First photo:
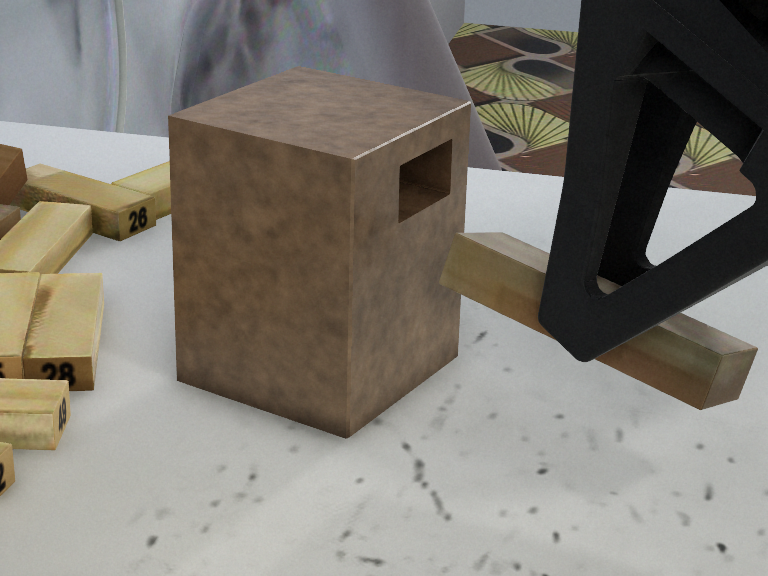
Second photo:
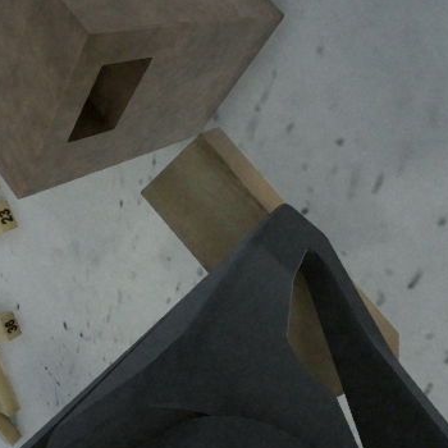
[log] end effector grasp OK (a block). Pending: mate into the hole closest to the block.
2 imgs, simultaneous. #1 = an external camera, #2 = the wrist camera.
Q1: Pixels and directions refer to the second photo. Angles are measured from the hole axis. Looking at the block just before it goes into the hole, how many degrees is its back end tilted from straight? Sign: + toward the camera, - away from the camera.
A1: -9°
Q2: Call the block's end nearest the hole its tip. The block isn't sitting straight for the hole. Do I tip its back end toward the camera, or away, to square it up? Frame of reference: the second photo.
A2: Toward
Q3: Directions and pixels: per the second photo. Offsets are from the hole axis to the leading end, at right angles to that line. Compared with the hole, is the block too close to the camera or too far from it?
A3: Too far
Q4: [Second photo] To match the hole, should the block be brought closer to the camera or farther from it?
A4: Closer
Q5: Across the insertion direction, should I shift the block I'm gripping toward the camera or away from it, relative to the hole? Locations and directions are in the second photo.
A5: I should shift it toward the camera.
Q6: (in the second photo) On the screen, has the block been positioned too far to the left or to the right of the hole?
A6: It has been positioned too far to the right.
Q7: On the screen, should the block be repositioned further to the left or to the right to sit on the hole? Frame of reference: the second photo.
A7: It should be repositioned further to the left.
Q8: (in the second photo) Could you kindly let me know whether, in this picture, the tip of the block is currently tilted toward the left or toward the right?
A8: The tip is tilted toward the left.
